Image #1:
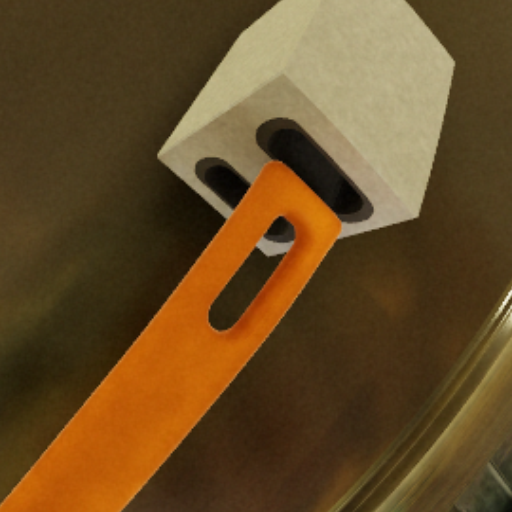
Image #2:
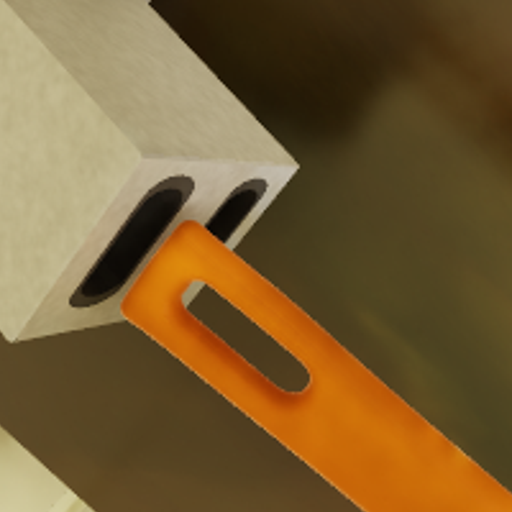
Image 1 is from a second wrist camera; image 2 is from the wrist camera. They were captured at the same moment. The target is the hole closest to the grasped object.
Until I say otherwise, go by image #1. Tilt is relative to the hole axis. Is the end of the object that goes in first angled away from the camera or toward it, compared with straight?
toward

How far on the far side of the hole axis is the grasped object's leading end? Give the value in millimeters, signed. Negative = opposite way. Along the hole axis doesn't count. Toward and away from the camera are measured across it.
0.1

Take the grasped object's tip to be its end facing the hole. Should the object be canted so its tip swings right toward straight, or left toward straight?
Left
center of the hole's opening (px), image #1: (315, 173)
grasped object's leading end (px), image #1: (310, 190)
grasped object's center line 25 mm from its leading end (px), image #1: (238, 293)
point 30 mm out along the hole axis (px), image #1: (256, 295)
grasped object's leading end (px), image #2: (149, 261)
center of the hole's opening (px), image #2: (132, 244)
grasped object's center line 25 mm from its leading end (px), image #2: (266, 359)
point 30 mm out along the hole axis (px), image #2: (248, 378)
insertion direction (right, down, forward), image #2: [-0.66, -0.73, 0.18]
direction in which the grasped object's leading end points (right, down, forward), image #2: [-0.76, -0.65, -0.09]
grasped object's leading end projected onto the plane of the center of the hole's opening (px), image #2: (133, 242)
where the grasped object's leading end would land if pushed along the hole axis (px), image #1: (317, 175)

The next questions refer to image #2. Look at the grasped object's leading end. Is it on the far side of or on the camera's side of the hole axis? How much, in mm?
0.3 mm to the camera's side
